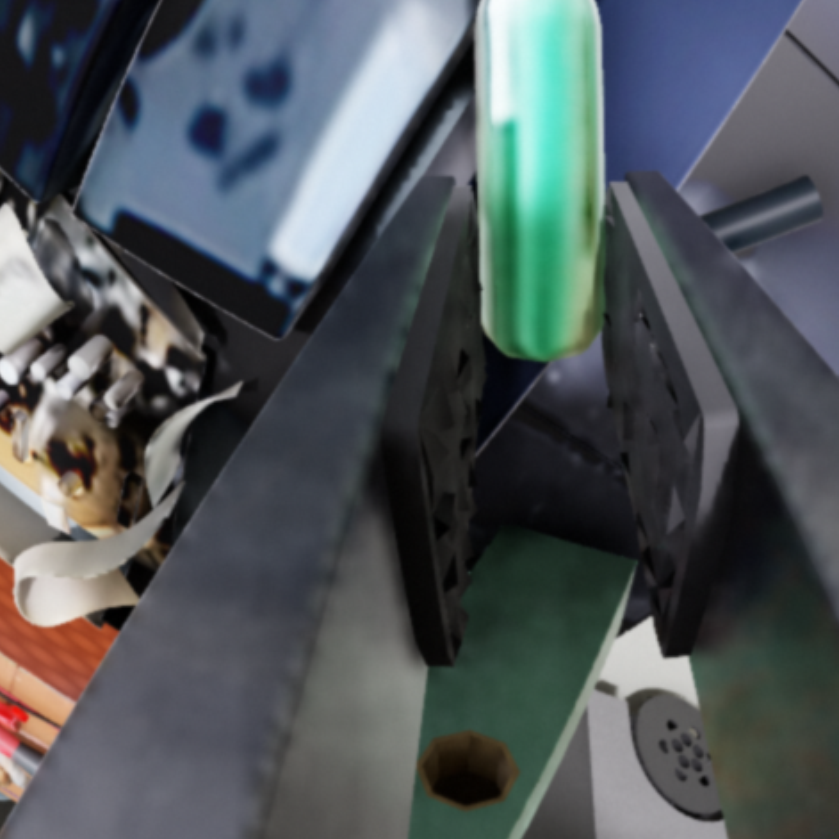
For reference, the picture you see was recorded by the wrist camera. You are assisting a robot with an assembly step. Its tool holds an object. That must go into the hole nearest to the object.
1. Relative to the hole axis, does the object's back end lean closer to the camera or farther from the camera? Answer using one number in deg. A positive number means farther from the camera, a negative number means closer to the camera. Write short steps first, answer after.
If it were straight, the object would be seen about 62° from end-on
It's seen about 65° from end-on
Its back end leans 65 - 62 = 3° farther from the camera, so its leading end points closer to the camera
=> 3
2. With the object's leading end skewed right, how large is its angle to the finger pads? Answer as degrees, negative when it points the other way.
0
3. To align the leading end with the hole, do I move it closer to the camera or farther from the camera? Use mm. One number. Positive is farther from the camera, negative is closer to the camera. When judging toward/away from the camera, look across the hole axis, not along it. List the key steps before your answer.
Leading end at (543, 341), hole at (467, 769)
Gap along the axis ≈ 112.5 mm
Pushed straight in, it lands at (495, 772)
Its miss has a component of 0.2 px closer to the camera
Scale that way ≈ 3.71 px/mm
Offset = 0.2 / 3.71 = 0.1 mm
=> 0.1
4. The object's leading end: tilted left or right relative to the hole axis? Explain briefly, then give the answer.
Leading end at (543, 341)
30 mm back along its center line: (539, 78)
If it were straight, that would be at (566, 81)
The difference has a component of 27.5 px left
At about 9.52 px/mm, that's 27.5 / 9.52 = 2.9 mm
Its back end leans asin(2.9 / 30) = 6° that way, so its leading end points right
=> Right
